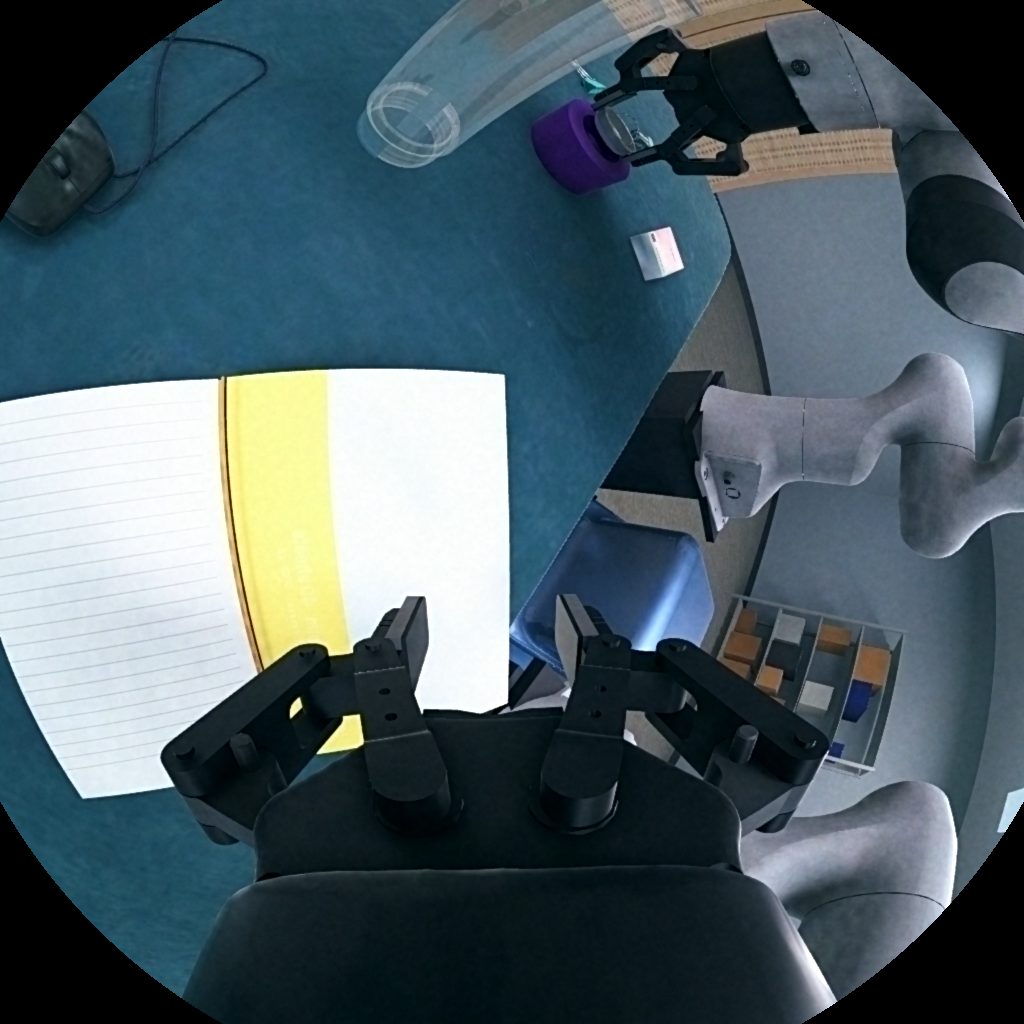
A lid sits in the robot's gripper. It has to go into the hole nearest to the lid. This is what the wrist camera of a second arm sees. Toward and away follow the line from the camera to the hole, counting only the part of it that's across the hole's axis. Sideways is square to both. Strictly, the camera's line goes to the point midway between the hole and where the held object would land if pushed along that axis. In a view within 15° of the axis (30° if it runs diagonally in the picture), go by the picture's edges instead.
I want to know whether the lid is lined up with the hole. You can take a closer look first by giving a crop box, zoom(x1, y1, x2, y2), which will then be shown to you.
zoom(570, 90, 670, 190)
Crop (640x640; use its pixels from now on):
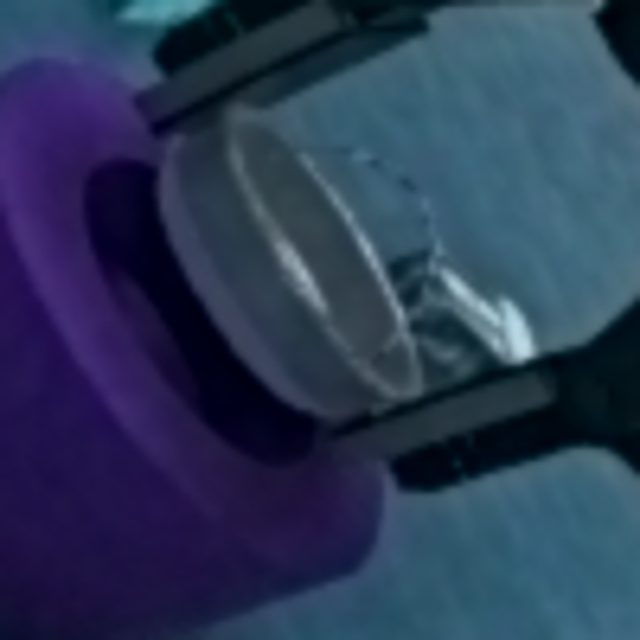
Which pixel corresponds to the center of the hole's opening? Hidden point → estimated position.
[206, 309]
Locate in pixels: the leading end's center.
[235, 290]
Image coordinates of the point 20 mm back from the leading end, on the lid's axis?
[361, 240]
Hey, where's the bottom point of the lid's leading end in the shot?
[308, 413]
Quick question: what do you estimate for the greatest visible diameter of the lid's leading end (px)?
287 px
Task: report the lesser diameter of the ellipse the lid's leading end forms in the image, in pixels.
74 px
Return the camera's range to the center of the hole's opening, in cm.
41.4 cm
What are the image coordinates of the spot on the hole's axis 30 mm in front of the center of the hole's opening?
[387, 235]
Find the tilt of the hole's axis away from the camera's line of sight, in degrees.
67 deg
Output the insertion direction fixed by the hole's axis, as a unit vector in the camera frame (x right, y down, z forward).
[-0.68, -0.12, 0.72]
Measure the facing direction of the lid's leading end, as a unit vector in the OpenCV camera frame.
[-0.75, -0.03, 0.66]
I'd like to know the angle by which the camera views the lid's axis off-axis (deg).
75 deg
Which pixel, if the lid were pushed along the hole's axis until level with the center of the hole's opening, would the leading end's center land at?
[204, 303]
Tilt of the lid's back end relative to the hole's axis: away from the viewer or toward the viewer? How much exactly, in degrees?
Away, 7 deg
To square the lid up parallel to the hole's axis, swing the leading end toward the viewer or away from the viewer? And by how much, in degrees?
Away, 7 deg
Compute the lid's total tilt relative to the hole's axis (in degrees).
7 deg
